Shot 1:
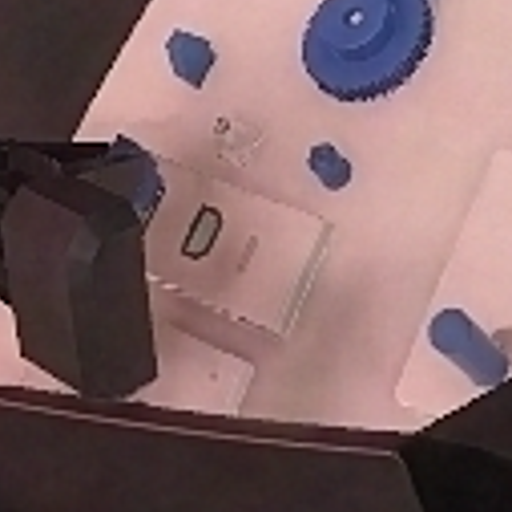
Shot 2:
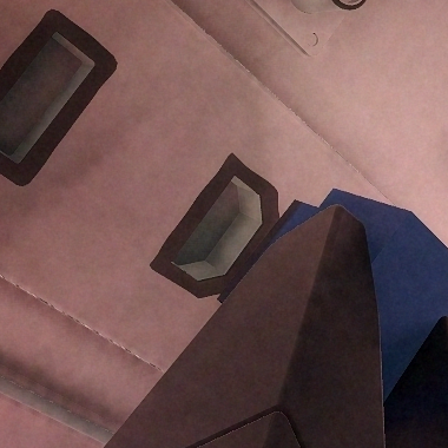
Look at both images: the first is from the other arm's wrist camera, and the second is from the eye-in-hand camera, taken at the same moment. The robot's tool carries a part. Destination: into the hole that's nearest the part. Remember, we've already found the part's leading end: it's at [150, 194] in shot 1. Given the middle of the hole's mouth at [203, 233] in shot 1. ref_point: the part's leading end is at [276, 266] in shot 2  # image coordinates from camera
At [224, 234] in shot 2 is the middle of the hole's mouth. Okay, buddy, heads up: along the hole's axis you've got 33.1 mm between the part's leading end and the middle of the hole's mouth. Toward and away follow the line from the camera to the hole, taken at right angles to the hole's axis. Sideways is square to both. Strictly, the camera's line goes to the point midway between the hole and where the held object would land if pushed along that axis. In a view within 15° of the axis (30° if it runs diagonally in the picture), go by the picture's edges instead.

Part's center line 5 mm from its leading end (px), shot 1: [143, 188]
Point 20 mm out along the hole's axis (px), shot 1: [178, 211]
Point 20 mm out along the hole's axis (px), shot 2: [272, 261]
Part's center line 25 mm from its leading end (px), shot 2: [377, 319]
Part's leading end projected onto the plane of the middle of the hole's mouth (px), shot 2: [195, 218]
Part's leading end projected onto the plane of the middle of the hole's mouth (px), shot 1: [192, 230]

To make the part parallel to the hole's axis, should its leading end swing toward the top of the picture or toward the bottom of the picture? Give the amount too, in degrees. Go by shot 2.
Up, 1.1 degrees

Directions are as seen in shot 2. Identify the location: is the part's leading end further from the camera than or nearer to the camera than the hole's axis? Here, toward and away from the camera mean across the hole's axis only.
Nearer

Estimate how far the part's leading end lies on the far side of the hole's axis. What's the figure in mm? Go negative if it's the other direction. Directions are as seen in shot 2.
-6.1
